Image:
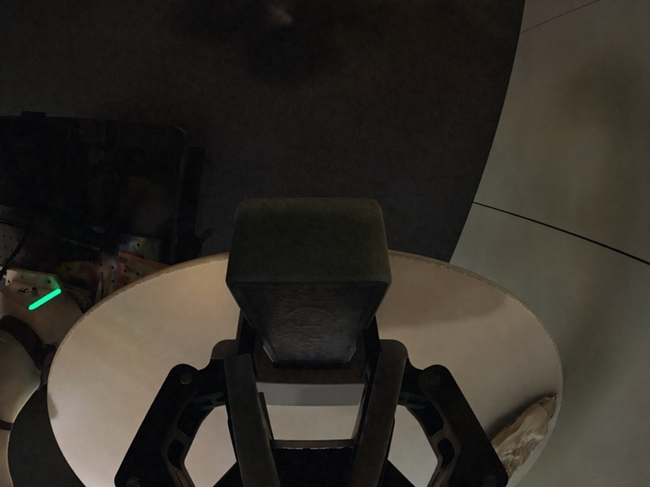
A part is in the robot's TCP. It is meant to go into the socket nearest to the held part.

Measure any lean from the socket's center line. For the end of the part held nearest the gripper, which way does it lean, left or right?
left
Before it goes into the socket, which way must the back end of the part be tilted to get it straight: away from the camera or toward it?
The back end must be tilted 17.6° away from the camera.
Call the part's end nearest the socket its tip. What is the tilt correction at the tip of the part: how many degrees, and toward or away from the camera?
17.6° toward the camera
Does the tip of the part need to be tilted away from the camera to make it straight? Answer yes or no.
no
